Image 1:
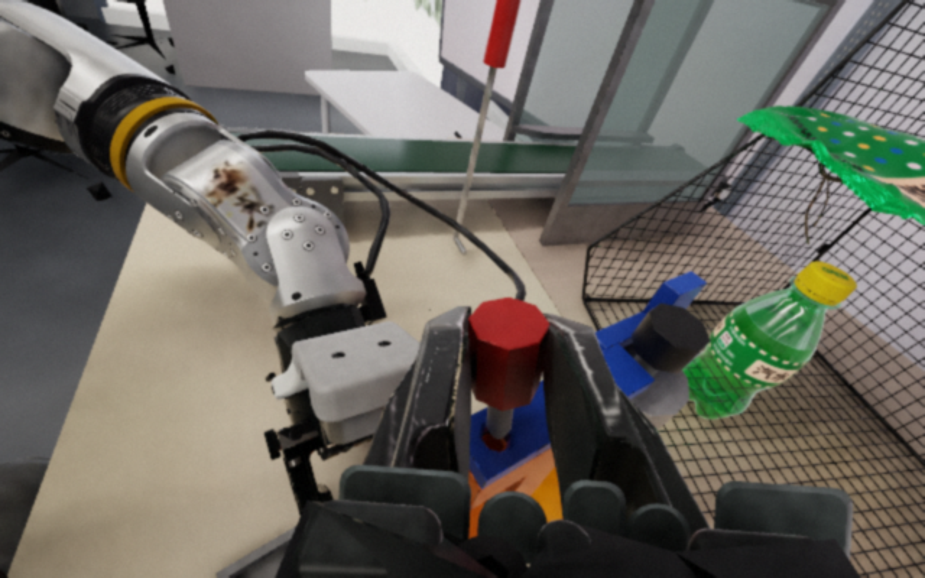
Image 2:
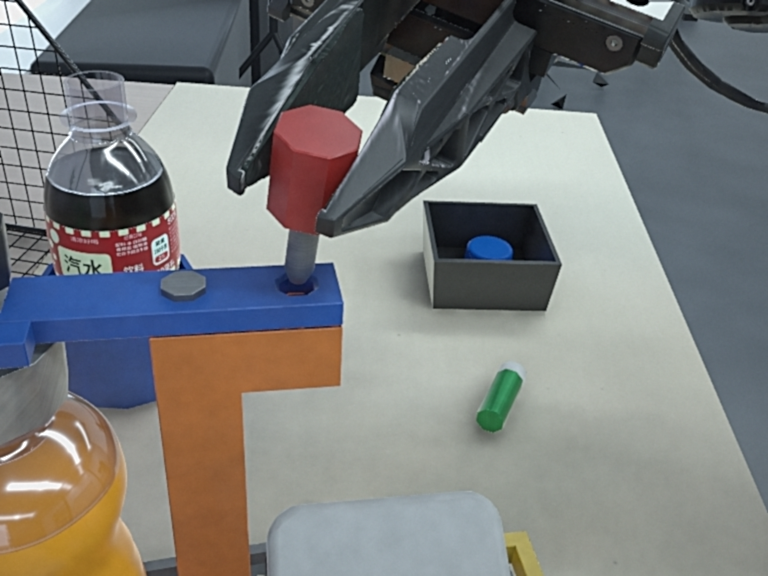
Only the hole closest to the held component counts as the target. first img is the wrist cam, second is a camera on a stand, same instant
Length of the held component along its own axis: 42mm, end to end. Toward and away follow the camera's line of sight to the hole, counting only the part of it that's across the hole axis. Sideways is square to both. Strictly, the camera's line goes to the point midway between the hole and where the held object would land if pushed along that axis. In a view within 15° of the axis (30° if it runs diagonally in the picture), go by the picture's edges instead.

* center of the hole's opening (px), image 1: (497, 435)
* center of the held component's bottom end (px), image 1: (497, 433)
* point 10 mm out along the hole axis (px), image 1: (506, 418)
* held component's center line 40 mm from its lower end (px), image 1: (508, 327)
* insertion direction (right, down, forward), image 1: [-0.19, 0.72, 0.67]
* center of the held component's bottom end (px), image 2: (297, 278)
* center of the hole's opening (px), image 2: (296, 283)
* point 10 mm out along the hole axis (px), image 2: (296, 247)
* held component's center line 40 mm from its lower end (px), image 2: (318, 138)
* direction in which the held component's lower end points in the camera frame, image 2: [-0.18, 0.70, 0.69]
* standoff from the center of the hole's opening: 1.4 mm
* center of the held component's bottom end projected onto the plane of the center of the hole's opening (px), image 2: (297, 283)
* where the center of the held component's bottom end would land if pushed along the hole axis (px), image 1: (496, 435)
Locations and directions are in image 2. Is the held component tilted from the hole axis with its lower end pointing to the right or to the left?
left
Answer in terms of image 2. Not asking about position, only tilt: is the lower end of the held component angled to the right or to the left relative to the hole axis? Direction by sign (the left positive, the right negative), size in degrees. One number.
6
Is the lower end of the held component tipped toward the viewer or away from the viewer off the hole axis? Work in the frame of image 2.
away
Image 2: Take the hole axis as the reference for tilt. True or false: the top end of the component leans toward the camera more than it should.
True
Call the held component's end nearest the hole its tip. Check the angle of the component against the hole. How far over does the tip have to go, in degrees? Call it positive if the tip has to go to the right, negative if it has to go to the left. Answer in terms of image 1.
-13°
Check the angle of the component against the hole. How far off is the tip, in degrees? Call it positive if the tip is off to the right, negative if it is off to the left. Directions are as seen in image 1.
+13°
